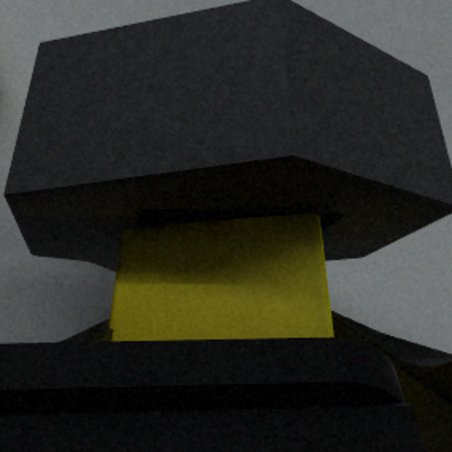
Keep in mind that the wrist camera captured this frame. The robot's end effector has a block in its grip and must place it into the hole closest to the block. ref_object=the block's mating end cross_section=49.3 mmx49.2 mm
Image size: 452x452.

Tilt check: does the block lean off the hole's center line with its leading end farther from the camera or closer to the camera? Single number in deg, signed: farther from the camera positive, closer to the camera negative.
8

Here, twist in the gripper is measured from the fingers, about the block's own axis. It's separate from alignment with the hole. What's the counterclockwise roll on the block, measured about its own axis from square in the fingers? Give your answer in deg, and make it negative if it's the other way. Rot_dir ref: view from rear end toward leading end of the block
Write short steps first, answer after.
Across its leading end, its midline runs from (143,257) to (318,245)
Square in the fingers, that would run from (141,253) to (318,249)
So it's rolled about 8° counterclockwise
Answer: 8

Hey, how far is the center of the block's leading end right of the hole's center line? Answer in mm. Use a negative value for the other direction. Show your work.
Leading end at (230,251), hole at (227,235)
Gap along the axis ≈ 4.1 mm
Pushed straight in, it lands at (230,235)
Its miss has a component of 3.0 px right
Scale that way ≈ 3.54 px/mm
Offset = 3.0 / 3.54 = 0.8 mm
Answer: 0.8

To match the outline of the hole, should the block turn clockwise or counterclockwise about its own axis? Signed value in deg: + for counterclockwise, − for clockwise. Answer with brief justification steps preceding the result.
Across its leading end, its midline runs from (143,257) to (318,245)
Matched to the hole, that would run from (141,248) to (314,254)
So it's rolled about 18° counterclockwise
Answer: -18

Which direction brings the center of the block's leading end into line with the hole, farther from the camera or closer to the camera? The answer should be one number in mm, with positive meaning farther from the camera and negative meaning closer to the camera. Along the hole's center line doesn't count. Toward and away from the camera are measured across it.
-0.6

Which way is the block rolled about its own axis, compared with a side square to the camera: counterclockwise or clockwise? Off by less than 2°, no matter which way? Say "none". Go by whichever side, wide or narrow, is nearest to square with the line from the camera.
counterclockwise

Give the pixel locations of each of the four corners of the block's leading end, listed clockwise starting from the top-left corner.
(120,224), (319,209), (318,273), (161,284)

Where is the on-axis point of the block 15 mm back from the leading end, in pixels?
(231,312)

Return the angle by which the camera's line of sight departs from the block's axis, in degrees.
72

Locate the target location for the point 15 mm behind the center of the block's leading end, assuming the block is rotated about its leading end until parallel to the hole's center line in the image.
(231,314)
